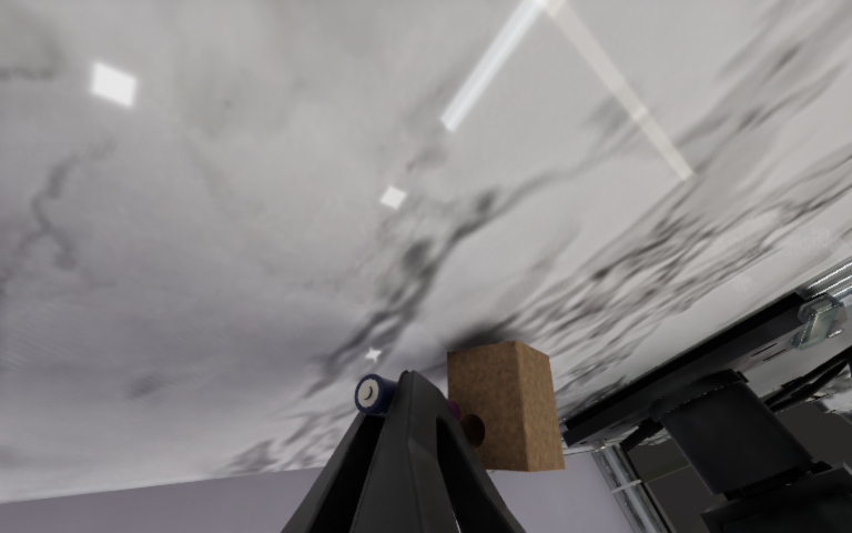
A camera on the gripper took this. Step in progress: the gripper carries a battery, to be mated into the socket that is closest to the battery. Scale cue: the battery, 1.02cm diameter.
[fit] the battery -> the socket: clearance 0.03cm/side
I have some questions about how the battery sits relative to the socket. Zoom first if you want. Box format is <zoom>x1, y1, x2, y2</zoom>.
<zoom>400, 370, 520, 490</zoom>
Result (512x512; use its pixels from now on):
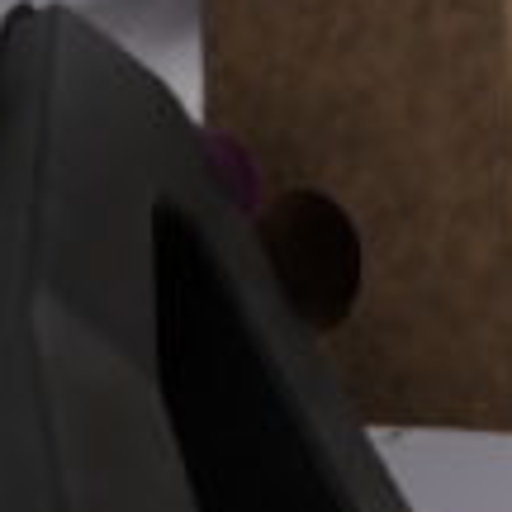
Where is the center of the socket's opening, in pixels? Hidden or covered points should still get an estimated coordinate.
(301, 261)
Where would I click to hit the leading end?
(207, 193)
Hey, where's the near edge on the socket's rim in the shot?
(361, 269)
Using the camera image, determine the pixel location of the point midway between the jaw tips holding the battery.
(17, 107)
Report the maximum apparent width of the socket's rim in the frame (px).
151
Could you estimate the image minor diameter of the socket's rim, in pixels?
116
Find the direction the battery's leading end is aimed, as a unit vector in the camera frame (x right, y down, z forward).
[0.54, 0.44, 0.72]
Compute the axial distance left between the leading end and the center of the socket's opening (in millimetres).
3
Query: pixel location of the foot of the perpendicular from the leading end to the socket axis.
(283, 260)
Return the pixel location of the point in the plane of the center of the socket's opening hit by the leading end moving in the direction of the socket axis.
(226, 196)
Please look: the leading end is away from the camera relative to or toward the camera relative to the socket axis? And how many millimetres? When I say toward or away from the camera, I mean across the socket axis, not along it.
8 mm away
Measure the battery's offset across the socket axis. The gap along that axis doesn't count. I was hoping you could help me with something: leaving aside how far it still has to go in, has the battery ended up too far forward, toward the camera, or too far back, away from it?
back
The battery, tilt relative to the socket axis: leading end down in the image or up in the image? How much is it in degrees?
4 degrees down
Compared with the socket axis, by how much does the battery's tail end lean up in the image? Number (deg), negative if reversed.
+4
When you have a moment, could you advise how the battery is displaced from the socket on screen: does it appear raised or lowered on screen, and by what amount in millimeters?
Raised, 4 mm
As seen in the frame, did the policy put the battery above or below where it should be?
Above
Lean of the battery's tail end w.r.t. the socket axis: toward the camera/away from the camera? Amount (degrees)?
5 degrees toward
